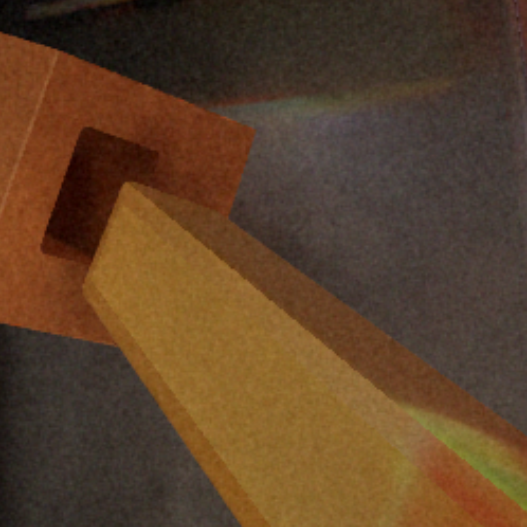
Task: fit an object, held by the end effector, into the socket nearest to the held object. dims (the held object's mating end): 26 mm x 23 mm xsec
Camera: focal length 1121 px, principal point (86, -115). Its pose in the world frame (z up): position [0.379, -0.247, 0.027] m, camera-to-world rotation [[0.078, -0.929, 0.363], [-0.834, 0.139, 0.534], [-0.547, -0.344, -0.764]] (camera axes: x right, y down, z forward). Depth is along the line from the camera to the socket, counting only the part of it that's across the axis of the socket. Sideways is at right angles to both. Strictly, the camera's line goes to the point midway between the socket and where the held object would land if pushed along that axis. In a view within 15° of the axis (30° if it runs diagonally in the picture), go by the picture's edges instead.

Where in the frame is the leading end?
(149, 251)
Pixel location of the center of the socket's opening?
(102, 200)
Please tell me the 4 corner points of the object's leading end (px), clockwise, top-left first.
(121, 177), (217, 211), (175, 323), (77, 291)
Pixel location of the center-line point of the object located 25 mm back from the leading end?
(192, 295)
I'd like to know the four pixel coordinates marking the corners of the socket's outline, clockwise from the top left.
(82, 124), (161, 152), (120, 273), (37, 252)
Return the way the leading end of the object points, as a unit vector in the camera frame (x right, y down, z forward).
[-0.27, -0.01, 0.96]
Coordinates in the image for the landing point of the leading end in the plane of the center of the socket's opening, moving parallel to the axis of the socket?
(111, 232)
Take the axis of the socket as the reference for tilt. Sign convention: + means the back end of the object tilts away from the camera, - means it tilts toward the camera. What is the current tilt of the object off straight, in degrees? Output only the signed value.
-21
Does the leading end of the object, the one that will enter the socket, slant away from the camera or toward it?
away
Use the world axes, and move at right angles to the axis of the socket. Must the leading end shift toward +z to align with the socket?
Yes
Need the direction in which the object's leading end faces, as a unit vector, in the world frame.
[0.34, 0.74, -0.58]
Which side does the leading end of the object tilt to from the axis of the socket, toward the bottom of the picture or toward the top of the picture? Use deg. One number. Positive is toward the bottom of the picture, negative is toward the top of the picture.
-8
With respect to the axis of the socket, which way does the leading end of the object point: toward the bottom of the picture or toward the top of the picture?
Up
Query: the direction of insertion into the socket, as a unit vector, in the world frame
[0.30, 0.92, -0.25]
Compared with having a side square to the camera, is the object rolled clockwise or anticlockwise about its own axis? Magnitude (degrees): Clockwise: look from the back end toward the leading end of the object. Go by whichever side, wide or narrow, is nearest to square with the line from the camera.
Anticlockwise, 24°
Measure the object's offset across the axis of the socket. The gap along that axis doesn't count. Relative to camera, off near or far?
Far
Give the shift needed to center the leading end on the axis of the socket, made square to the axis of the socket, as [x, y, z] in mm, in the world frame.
[6.1, -0.5, 5.4]
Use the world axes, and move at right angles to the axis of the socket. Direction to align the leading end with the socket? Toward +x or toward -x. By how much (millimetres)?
+x, 6 mm
